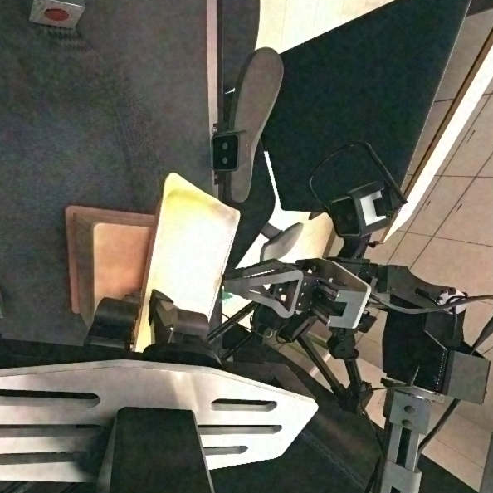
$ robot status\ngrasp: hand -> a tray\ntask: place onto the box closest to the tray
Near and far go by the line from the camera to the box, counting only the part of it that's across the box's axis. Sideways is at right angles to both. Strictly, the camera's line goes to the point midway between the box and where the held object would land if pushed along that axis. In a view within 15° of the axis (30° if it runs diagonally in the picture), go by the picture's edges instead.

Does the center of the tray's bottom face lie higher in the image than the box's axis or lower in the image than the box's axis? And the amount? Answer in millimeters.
18 mm higher

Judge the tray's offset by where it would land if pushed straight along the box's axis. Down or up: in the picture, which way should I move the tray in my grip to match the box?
down

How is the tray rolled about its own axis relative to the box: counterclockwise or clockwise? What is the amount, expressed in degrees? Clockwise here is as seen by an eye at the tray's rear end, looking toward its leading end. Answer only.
7.2 degrees clockwise

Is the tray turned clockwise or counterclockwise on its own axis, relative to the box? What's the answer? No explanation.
Clockwise

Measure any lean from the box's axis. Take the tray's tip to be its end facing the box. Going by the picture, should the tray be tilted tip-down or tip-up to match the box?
tip-up

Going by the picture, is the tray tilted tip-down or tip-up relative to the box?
tip-down

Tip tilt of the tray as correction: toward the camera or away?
As correction, the tip should be tilted 8.1° away from the camera.

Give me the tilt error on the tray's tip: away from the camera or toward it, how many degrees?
Toward the camera, 8.1°

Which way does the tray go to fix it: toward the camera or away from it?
Toward the camera, 10 mm.

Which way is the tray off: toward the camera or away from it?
Away from the camera, 10 mm.

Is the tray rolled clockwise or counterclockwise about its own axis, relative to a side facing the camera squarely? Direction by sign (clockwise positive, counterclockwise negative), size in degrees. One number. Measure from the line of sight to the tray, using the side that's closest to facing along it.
-18.4
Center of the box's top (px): x=159, y=292
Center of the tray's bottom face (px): x=182, y=291
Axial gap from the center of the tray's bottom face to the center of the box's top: 20 mm
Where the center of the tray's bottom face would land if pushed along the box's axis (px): x=172, y=284
